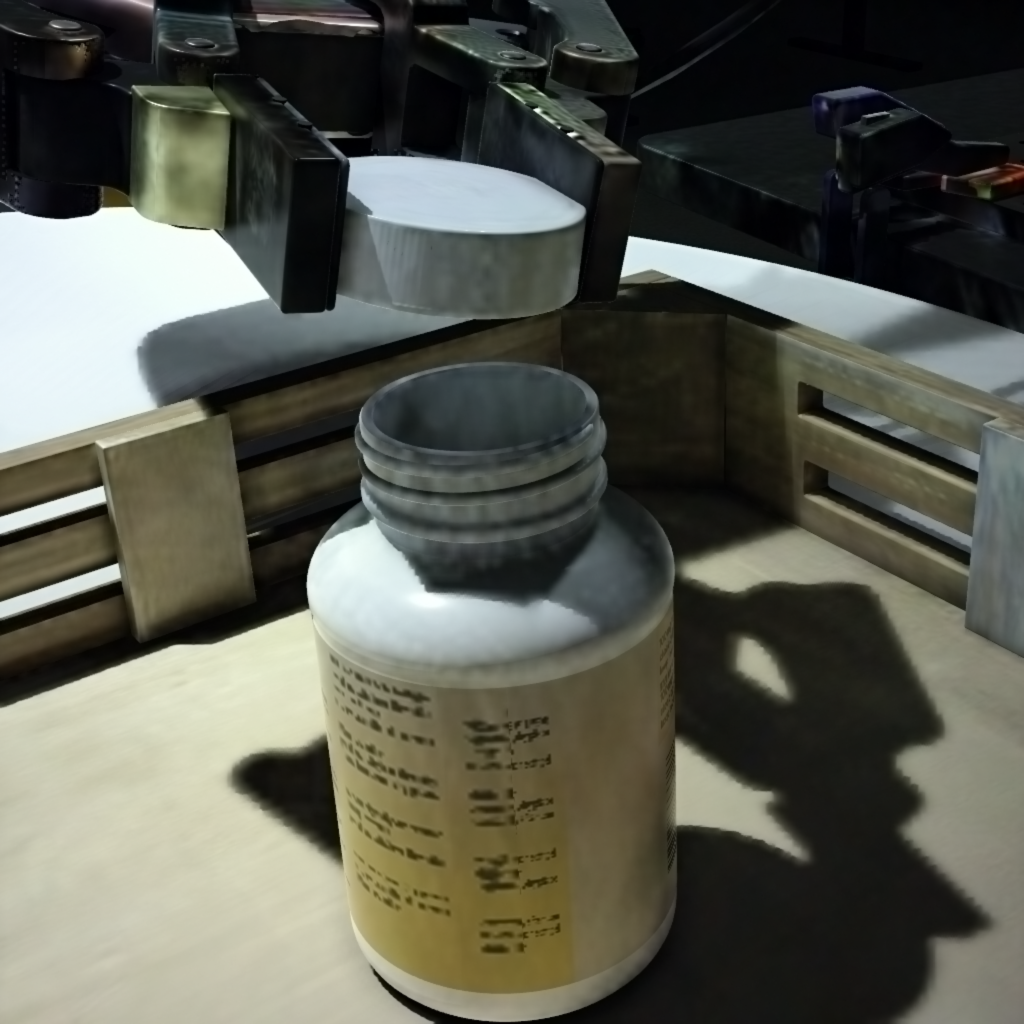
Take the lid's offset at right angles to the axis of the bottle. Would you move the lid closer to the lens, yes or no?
Yes

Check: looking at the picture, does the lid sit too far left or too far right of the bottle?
Too far left

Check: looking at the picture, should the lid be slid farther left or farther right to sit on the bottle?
Farther right

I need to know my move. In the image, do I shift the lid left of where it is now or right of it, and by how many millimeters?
Right of it, 4.8 mm

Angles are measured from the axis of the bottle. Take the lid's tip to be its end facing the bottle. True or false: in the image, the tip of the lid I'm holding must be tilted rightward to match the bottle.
True

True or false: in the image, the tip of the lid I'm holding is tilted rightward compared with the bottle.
False
